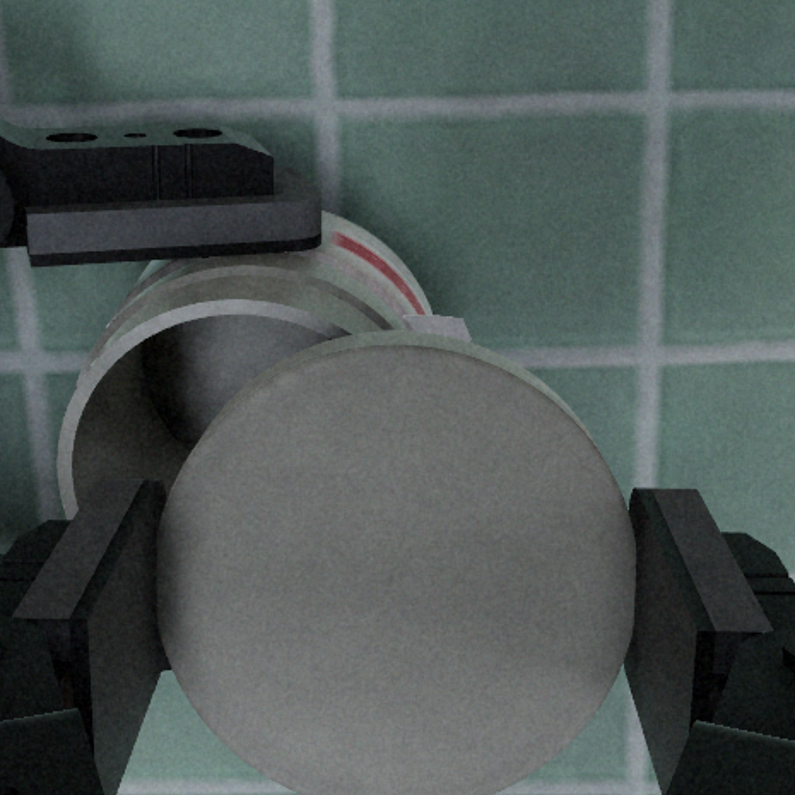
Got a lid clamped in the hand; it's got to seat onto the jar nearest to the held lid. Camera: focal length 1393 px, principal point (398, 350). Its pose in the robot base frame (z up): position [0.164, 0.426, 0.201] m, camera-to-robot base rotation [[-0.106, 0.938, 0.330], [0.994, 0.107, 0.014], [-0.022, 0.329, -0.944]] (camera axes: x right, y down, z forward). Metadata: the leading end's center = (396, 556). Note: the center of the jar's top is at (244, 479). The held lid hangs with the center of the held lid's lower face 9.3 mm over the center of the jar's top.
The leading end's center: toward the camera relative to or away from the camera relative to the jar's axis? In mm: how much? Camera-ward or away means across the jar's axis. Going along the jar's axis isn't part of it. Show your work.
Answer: Leading end at (396, 556), jar at (244, 479)
Gap along the axis ≈ 9.3 mm
Pushed straight on, it lands at (398, 520)
Its miss has a component of 15.7 px away from the camera
Scale that way ≈ 7.42 px/mm
Offset = 15.7 / 7.42 = 2.1 mm
Final answer: away, 2.1 mm
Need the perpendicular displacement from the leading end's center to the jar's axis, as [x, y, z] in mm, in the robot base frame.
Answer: [-3.4, -19.2, 0.0]
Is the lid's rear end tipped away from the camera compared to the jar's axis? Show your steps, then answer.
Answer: Leading end at (396, 556)
10 mm back along its center line: (395, 583)
If it were straight, that would be at (394, 598)
The difference has a component of 15.0 px toward the camera
At about 8.12 px/mm, that's 15.0 / 8.12 = 1.8 mm
Its rear end leans asin(1.8 / 10) = 10° that way, so its leading end points away from the camera
Final answer: no
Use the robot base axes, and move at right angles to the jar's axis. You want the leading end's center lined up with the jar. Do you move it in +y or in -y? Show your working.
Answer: Move right ≈ -19.4 mm, along [0.07, 1.00, 0.00]
Move away from the camera ≈ -2.1 mm, along [1.00, -0.07, 0.00]
y: -19.4 × 1.0 + -2.1 × -0.07 = -19.3 mm
Final answer: -y
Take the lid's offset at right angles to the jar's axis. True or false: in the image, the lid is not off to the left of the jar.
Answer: True
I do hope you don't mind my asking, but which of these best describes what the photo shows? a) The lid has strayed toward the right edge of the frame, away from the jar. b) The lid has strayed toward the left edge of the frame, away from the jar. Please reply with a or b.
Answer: a
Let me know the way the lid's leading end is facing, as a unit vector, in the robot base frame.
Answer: [0.19, 0.01, -0.98]
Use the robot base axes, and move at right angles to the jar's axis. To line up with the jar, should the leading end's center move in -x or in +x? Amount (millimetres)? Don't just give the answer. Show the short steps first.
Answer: Move right ≈ -19.4 mm, along [0.07, 1.00, 0.00]
Move away from the camera ≈ -2.1 mm, along [1.00, -0.07, 0.00]
x: -19.4 × 0.07 + -2.1 × 1.0 = -3.5 mm
Final answer: -x, 3.5 mm
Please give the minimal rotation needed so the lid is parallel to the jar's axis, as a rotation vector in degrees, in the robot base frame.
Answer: [-1, 11, 0]
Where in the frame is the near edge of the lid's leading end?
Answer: (437, 333)
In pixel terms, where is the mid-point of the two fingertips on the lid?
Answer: (395, 576)
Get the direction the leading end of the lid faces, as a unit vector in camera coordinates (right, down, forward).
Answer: [0.01, -0.15, 0.99]
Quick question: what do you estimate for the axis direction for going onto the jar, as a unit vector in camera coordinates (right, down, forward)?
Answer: [0.02, -0.33, 0.94]
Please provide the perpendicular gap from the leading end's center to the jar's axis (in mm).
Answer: 19.5 mm
